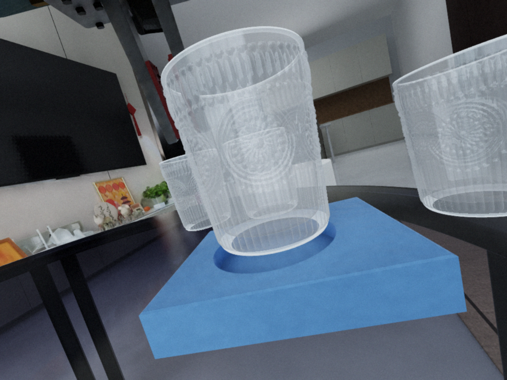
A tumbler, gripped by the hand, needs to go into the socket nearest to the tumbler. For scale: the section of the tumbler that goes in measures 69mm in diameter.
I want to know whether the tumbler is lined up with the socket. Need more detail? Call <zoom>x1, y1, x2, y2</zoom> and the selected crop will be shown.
<zoom>120, 70, 420, 370</zoom>
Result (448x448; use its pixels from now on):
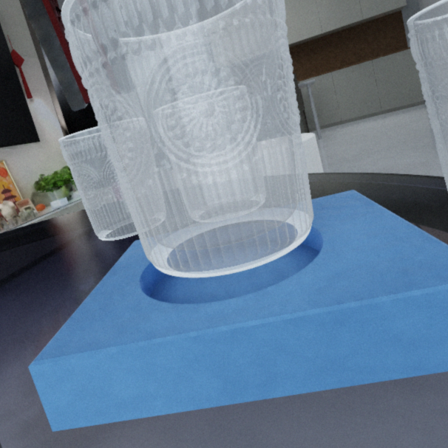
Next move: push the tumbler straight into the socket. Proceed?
No. Move the tumbler 2.0 mm to the left and 2.8 mm nearer to the camera. Then guide it straight in.
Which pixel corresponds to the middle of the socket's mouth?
(228, 252)
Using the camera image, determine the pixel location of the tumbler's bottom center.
(230, 243)
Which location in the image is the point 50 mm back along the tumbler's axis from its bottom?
(200, 123)
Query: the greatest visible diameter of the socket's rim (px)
188 px
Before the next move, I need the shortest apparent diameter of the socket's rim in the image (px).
71 px
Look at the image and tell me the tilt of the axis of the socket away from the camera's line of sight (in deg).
69°
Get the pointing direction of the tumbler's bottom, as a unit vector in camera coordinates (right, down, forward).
[0.25, 0.96, 0.13]
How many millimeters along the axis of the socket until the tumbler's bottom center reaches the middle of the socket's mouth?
2.8 mm
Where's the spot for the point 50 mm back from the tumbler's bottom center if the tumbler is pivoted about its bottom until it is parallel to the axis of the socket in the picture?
(198, 124)
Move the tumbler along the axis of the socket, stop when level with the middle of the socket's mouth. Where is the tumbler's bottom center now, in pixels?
(232, 249)
